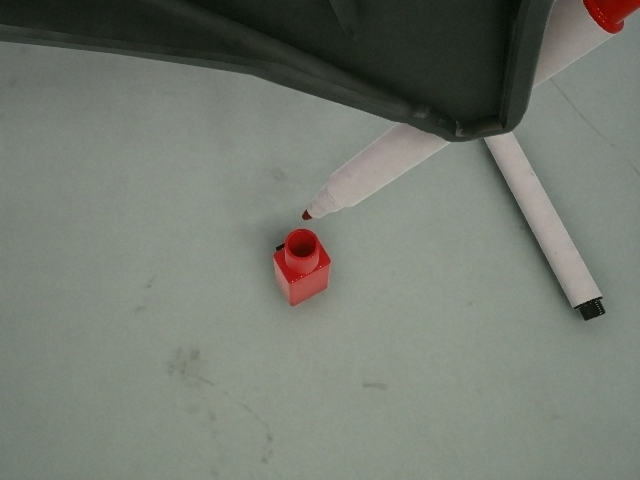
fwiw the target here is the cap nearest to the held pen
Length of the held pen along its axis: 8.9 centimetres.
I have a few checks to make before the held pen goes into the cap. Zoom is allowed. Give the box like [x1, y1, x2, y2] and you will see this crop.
[230, 160, 400, 330]
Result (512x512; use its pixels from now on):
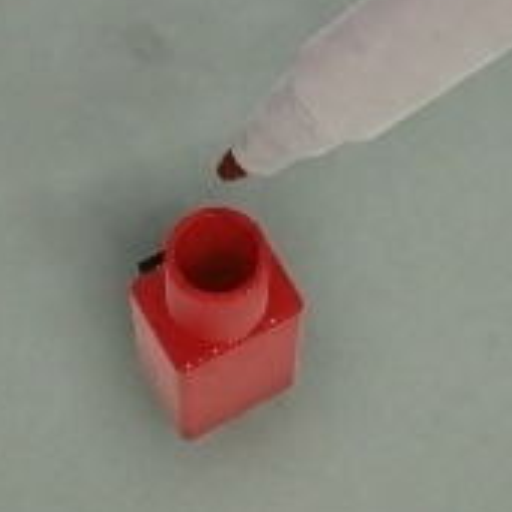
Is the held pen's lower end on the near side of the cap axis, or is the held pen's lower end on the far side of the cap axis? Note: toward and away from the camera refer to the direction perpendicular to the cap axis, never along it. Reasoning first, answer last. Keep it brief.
Bottom at (224, 173), cap at (216, 254)
Gap along the axis ≈ 3.6 mm
Pushed straight in, it lands at (224, 190)
Its miss has a component of 63.8 px to the far side
Scale that way ≈ 10.38 px/mm
Offset = 63.8 / 10.38 = 6.1 mm
Answer: Far side
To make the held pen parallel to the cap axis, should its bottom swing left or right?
Right
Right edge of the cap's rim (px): (259, 254)
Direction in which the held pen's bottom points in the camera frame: [-0.53, 0.33, 0.78]
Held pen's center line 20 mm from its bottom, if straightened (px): (224, 61)
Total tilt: 30°
